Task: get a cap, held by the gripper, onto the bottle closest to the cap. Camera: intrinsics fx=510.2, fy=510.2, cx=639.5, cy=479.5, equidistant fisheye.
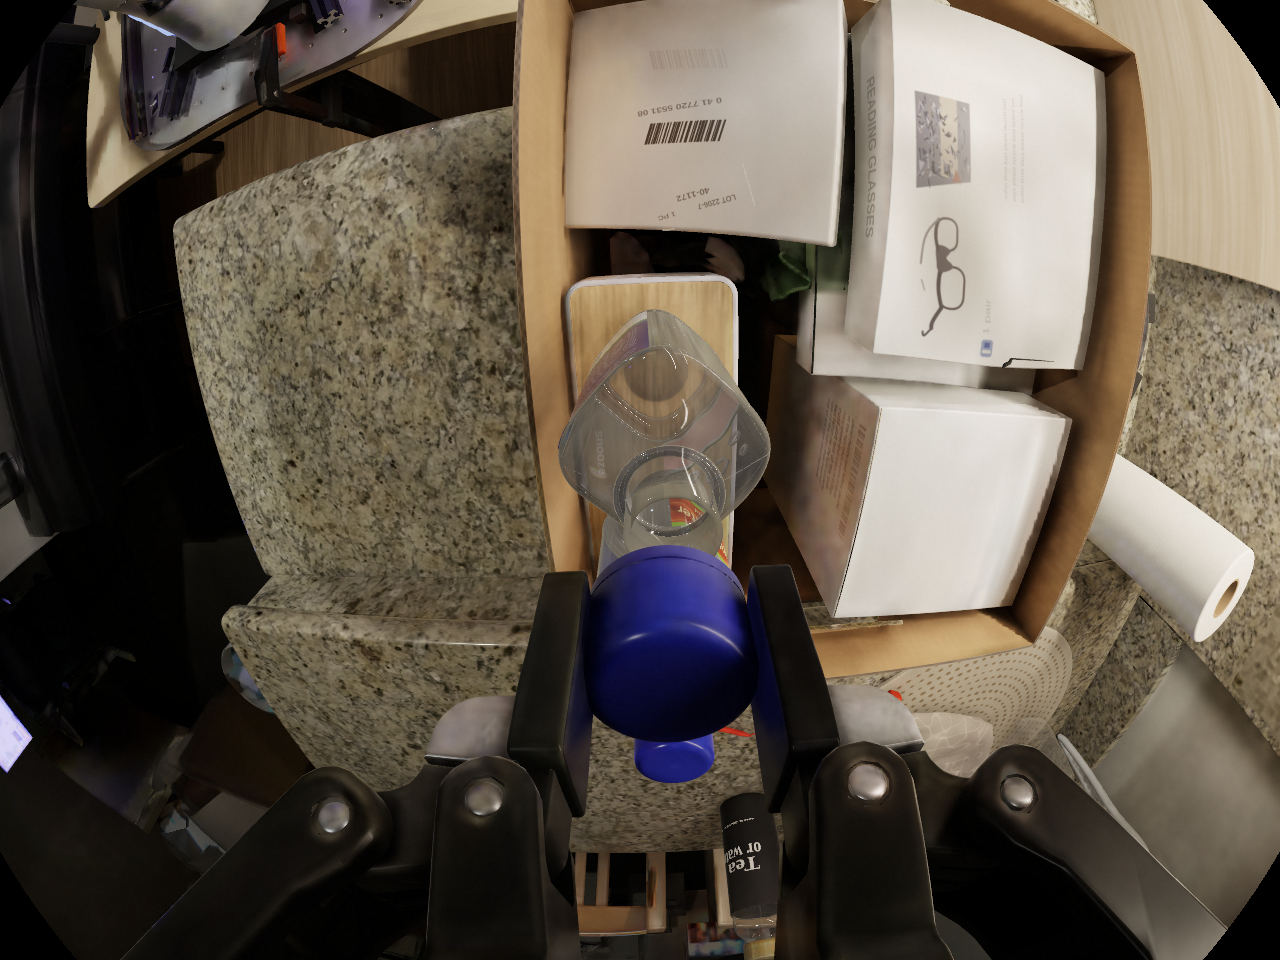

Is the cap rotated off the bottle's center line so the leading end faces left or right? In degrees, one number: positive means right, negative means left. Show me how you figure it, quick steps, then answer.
Leading end at (666, 611)
20 mm back along its center line: (669, 686)
If it were straight, that would be at (671, 689)
The difference has a component of 1.7 px left
At about 6.18 px/mm, that's 1.7 / 6.18 = 0.3 mm
Its rear end leans asin(0.3 / 20) = 1° that way, so its leading end points right
So: 1
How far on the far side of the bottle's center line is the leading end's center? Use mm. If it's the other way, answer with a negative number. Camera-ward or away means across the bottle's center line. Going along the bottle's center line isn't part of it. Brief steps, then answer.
Leading end at (666, 611), bottle at (673, 536)
Gap along the axis ≈ 33.2 mm
Pushed straight on, it lands at (661, 524)
Its miss has a component of 13.2 px closer to the camera
Scale that way ≈ 3.42 px/mm
Offset = 13.2 / 3.42 = 3.9 mm
So: -3.9
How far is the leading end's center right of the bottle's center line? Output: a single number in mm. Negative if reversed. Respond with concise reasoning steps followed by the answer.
Leading end at (666, 611), bottle at (673, 536)
Gap along the axis ≈ 33.2 mm
Pushed straight on, it lands at (661, 524)
Its miss has a component of 11.4 px left
Scale that way ≈ 4.01 px/mm
Offset = 11.4 / 4.01 = 2.8 mm
So: -2.8
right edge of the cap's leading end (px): (745, 604)
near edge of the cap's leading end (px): (660, 544)
